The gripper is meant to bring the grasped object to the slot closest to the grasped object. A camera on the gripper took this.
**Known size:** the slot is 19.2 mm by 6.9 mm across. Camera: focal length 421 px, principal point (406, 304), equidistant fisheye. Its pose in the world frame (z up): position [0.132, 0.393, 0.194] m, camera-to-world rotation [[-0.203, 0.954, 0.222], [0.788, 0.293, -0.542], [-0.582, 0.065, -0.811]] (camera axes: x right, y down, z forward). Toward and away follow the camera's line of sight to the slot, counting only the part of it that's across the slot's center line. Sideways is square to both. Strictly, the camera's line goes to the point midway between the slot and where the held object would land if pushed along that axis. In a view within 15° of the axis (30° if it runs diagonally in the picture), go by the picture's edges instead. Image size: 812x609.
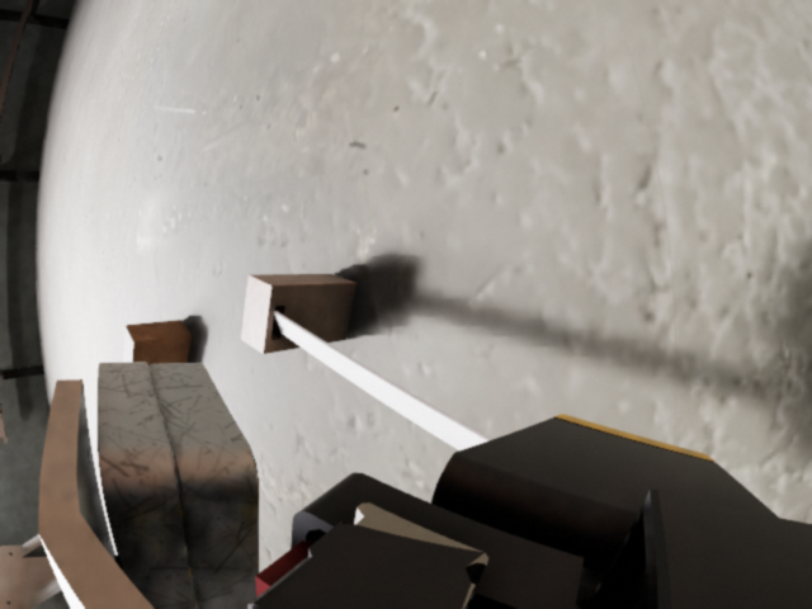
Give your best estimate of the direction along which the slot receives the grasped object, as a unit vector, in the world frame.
[0.00, -1.00, 0.00]

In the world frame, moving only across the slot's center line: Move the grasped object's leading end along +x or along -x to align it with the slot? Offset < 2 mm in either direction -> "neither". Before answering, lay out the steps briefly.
Move down in the image ≈ 0.6 mm, along [0.89, 0.00, 0.46]
Move farther from the camera ≈ 0.4 mm, along [0.46, 0.00, -0.89]
x: 0.6 × 0.89 + 0.4 × 0.46 = 0.7 mm
Final answer: neither

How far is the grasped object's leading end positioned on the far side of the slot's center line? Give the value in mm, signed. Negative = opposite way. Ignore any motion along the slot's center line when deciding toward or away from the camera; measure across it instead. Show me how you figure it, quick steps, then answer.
Leading end at (279, 322), slot at (278, 323)
Gap along the axis ≈ 0.9 mm
Pushed straight in, it lands at (278, 321)
Its miss has a component of 0.5 px closer to the camera
Scale that way ≈ 1.37 px/mm
Offset = 0.5 / 1.37 = 0.4 mm
Final answer: -0.4

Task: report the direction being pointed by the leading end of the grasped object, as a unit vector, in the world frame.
[0.03, -0.98, -0.17]

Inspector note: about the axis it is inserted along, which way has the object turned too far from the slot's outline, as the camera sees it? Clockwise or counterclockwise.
counterclockwise

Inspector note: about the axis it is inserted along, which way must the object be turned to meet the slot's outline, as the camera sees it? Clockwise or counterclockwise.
clockwise

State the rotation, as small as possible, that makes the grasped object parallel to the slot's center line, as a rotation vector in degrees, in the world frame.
[-10, 0, -2]

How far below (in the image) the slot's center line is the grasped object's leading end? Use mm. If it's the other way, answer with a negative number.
-0.6

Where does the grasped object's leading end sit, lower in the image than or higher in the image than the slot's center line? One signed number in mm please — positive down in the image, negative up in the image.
-0.6

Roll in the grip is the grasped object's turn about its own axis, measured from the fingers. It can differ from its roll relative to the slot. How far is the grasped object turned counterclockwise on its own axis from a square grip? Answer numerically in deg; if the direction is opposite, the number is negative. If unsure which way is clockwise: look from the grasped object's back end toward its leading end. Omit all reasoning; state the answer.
28

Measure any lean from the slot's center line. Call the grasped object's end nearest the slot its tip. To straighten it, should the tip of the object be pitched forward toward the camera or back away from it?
The tip should be pitched forward toward the camera.

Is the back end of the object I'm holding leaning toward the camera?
Yes.

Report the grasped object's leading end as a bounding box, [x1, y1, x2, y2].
[273, 310, 284, 334]

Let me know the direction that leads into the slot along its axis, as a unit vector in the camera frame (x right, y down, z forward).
[-0.79, -0.29, 0.54]

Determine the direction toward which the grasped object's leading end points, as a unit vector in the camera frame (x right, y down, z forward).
[-0.68, -0.27, 0.68]

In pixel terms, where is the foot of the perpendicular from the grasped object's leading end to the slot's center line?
(279, 323)
